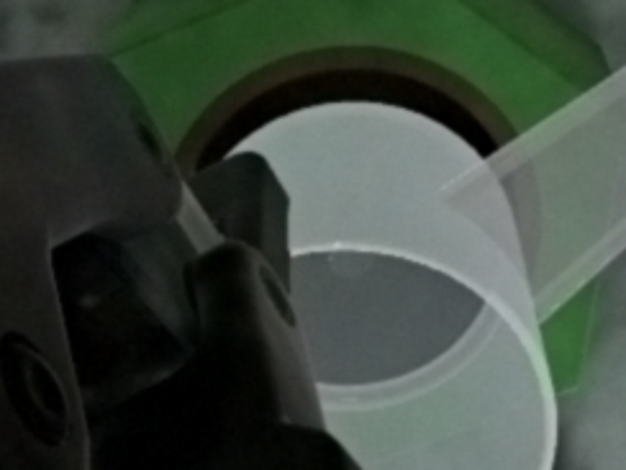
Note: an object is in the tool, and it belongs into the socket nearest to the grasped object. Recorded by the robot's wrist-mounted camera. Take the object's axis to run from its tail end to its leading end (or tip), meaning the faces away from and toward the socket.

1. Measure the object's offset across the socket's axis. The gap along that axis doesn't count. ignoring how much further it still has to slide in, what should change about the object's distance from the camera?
make it closer

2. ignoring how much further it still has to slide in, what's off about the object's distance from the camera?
it's too far
